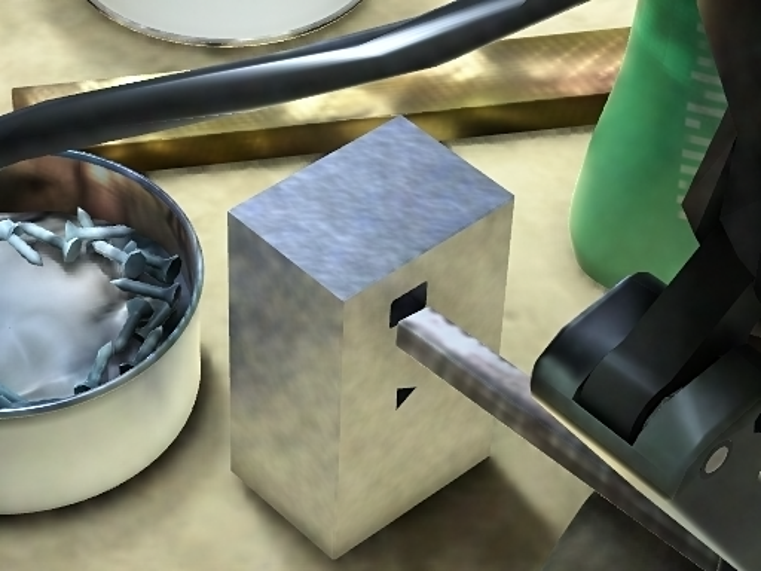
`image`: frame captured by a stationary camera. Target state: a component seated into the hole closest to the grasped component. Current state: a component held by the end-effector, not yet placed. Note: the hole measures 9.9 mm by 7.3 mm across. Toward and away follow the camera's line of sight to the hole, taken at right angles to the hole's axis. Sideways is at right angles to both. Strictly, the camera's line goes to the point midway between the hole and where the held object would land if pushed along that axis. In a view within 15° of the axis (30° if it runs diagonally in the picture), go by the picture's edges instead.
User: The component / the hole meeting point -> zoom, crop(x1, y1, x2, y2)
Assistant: crop(270, 220, 510, 460)
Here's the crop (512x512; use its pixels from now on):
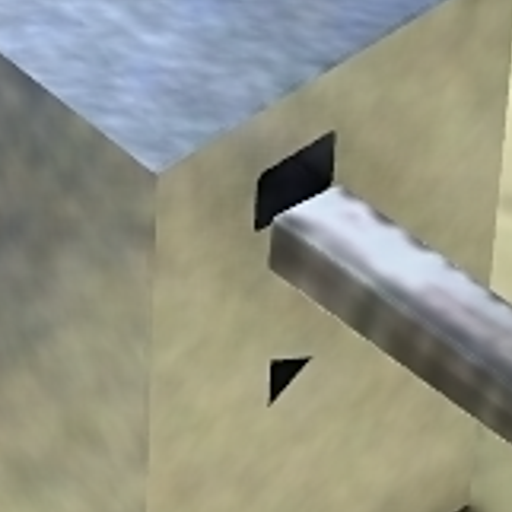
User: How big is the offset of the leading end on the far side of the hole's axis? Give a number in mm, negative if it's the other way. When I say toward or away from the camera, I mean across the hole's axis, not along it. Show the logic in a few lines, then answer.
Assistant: Leading end at (301, 224), hole at (295, 181)
Gap along the axis ≈ 5.2 mm
Pushed straight in, it lands at (262, 194)
Its miss has a component of 17.6 px nearer to the camera
Scale that way ≈ 5.62 px/mm
Offset = 17.6 / 5.62 = 3.1 mm
Answer: -3.1
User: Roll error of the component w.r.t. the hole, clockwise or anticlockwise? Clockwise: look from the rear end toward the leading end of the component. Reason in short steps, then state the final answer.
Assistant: Across its leading end, its midline runs from (266, 242) to (336, 207)
Matched to the hole, that would run from (265, 246) to (337, 202)
So it's rolled about 7° clockwise
Answer: clockwise
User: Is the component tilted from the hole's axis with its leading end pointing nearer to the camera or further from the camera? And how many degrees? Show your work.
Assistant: If it were straight, the component would be seen about 60° from end-on
It's seen about 57° from end-on
Its rear end leans 60 - 57 = 3° nearer to the camera, so its leading end points further from the camera
Answer: further, 3°
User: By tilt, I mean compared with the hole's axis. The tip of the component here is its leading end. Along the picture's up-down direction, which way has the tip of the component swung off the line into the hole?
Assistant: Downward
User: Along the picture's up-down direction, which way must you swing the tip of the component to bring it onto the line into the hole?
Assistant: Upward
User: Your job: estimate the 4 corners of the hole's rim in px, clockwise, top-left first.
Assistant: (257, 176), (336, 127), (332, 185), (254, 234)
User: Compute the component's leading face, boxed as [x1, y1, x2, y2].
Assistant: [262, 179, 340, 269]
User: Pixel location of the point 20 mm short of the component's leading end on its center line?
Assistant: (456, 335)
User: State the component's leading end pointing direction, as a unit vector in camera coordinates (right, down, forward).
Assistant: [-0.67, -0.48, 0.56]
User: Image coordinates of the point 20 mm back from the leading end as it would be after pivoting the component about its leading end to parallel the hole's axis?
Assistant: (456, 344)
